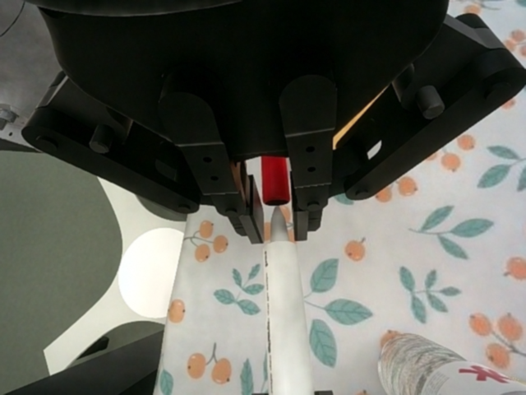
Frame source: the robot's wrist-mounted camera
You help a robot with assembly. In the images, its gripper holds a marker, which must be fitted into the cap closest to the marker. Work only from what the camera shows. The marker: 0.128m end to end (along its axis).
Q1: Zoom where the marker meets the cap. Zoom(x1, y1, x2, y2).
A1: zoom(220, 190, 320, 290)
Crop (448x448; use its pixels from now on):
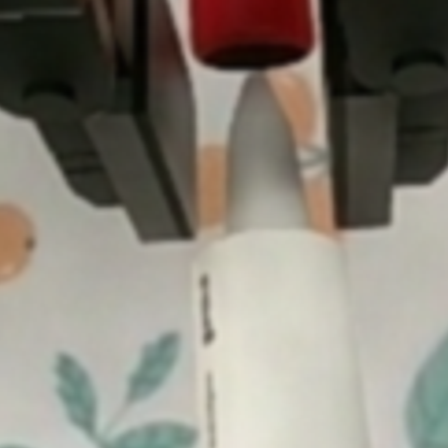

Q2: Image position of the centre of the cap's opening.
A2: [254, 57]

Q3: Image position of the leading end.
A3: [256, 78]

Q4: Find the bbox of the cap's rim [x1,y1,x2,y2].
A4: [201, 42, 306, 71]

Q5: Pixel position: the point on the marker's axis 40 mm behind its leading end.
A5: [279, 381]

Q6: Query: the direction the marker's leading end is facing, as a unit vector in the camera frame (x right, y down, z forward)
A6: [-0.03, -0.79, 0.61]

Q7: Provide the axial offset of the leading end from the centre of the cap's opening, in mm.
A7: 3.0 mm

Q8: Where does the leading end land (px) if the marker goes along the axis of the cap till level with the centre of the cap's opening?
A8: [254, 56]

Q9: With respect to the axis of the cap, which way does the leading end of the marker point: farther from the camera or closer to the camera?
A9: Farther
